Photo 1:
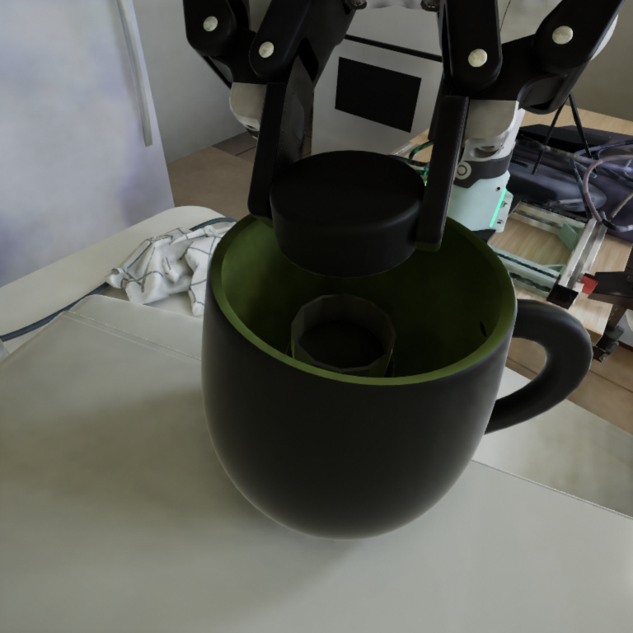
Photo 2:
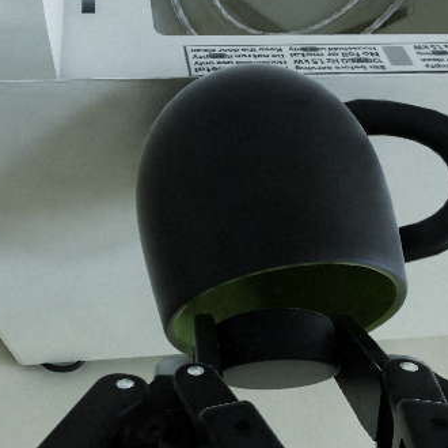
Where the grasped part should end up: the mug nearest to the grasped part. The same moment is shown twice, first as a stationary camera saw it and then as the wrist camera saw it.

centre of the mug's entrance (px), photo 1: (360, 265)
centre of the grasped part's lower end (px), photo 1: (346, 234)
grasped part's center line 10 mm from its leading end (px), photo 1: (346, 205)
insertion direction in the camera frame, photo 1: [-0.06, 0.71, 0.70]
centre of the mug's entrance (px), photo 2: (282, 322)
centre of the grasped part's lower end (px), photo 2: (270, 328)
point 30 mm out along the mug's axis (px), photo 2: (300, 402)
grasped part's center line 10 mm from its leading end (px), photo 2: (273, 356)
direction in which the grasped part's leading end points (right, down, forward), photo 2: [0.00, -0.88, 0.47]
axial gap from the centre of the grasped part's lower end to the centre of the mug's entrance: 4.9 mm
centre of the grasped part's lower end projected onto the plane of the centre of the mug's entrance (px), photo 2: (267, 316)
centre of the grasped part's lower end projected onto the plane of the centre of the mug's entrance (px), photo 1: (345, 248)

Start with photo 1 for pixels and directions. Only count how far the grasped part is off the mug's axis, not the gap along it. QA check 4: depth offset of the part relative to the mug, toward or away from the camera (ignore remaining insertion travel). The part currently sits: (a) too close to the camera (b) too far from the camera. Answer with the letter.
b

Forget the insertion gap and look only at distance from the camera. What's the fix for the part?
Move it toward the camera.

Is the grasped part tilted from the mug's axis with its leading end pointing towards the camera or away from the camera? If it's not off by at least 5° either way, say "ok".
ok

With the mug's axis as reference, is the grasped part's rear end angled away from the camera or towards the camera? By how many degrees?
2° towards
